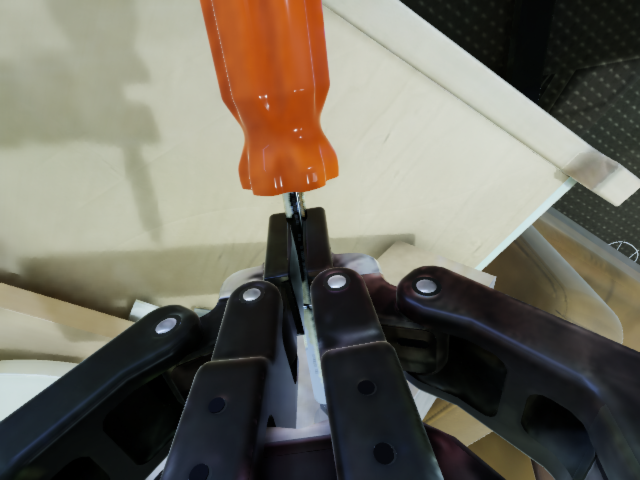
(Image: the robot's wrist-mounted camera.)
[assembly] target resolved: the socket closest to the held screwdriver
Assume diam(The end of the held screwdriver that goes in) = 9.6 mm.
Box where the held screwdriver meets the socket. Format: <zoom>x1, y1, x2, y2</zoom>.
<zoom>290, 360, 390, 460</zoom>
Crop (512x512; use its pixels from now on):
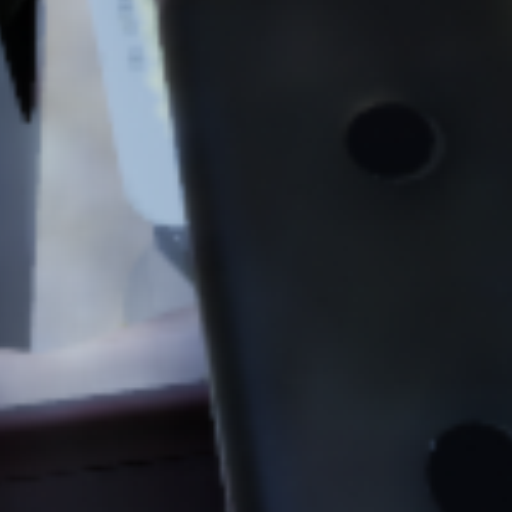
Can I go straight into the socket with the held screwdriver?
Not yet. Swing the held screwdriver's tail end 10 degrees to the near side, pivoting on its leading end. Then push it straight in.
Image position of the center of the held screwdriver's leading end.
(199, 285)
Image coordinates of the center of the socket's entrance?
(203, 298)
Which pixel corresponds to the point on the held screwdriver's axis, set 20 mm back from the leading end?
(171, 112)
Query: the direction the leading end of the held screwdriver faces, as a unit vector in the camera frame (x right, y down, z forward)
[0.12, 0.89, 0.43]
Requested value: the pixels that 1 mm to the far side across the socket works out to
11.7
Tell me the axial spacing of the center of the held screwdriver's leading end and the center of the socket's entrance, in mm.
4.2
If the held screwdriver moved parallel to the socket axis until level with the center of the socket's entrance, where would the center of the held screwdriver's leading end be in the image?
(204, 310)
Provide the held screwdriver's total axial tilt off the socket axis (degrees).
10
